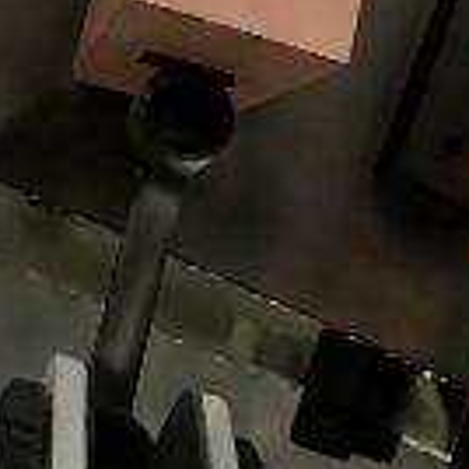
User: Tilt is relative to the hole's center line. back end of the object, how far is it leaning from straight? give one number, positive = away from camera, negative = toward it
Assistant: -14°
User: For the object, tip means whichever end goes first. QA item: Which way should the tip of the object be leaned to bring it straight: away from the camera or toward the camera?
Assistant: The tip should be leaned 14° toward the camera.
